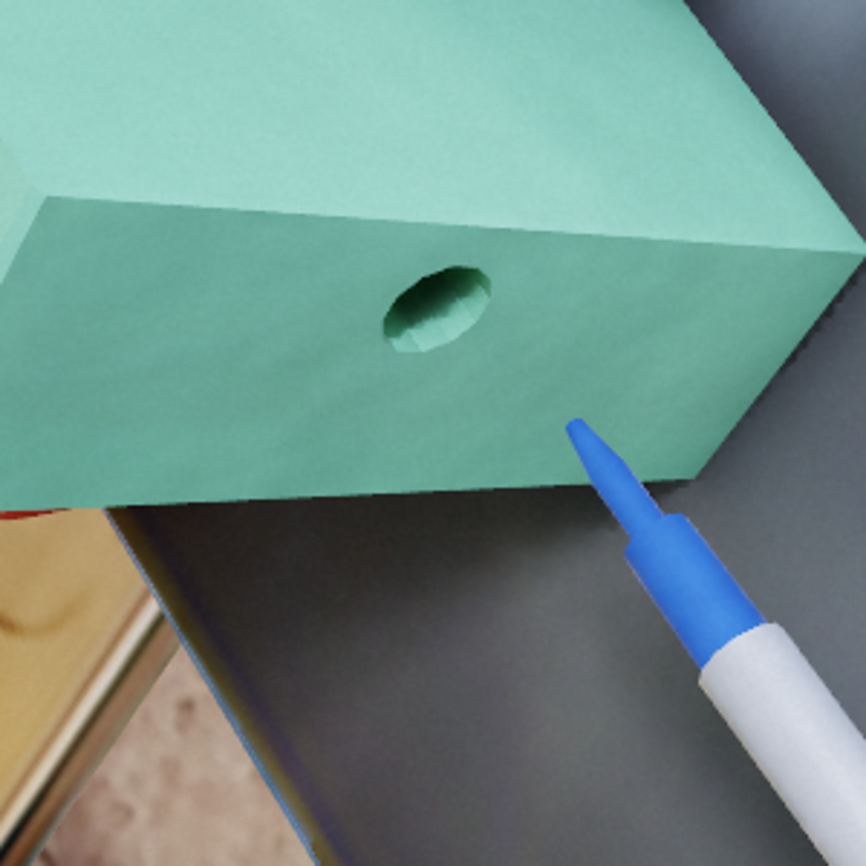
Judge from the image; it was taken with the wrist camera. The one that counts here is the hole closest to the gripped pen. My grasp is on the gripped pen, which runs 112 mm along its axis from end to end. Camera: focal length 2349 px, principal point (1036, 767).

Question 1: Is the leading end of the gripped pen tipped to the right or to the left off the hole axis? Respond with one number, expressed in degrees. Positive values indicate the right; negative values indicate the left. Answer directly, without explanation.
-1

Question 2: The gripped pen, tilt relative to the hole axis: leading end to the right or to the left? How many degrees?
1° left

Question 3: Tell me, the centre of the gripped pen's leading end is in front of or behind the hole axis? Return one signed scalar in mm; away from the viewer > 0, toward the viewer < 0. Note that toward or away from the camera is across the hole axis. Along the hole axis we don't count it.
1.8

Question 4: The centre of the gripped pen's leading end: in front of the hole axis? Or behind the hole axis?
behind

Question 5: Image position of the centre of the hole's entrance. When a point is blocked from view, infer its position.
(437, 309)

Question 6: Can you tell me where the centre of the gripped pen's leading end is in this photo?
(573, 424)

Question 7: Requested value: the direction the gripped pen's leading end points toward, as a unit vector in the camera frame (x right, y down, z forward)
[-0.58, -0.77, 0.25]

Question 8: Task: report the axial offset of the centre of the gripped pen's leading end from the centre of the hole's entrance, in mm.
10.3

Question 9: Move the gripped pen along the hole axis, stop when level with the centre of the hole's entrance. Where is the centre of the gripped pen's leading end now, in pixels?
(486, 298)

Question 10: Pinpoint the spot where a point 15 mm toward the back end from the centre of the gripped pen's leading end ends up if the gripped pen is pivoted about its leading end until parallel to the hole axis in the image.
(706, 618)
